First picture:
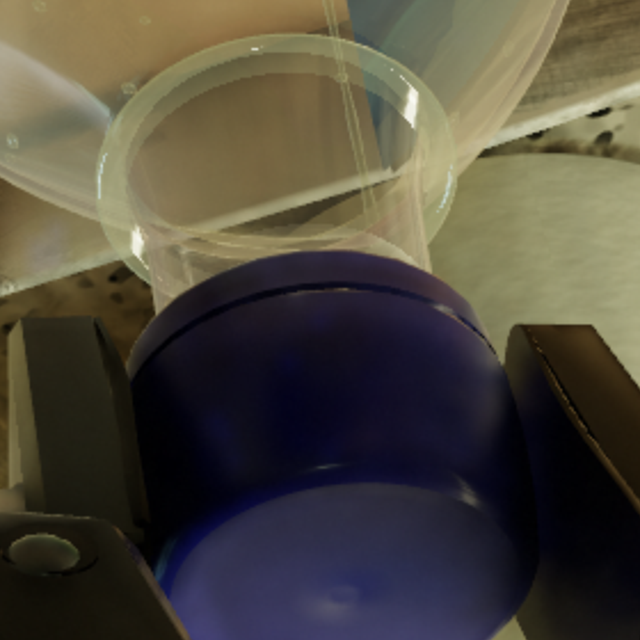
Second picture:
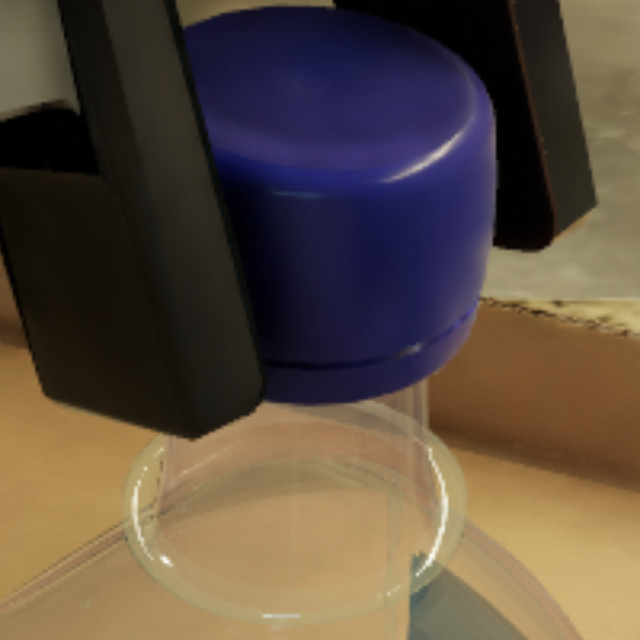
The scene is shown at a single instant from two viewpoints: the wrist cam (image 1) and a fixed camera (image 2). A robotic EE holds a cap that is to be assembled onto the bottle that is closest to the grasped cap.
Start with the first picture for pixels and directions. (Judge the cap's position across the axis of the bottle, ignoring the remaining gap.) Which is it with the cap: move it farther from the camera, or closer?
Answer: Move it closer to the camera, 1 mm.
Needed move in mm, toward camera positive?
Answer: 1 mm
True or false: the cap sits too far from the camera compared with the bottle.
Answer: True
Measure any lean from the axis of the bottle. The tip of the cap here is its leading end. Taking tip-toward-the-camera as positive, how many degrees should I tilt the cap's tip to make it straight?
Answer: -2 degrees
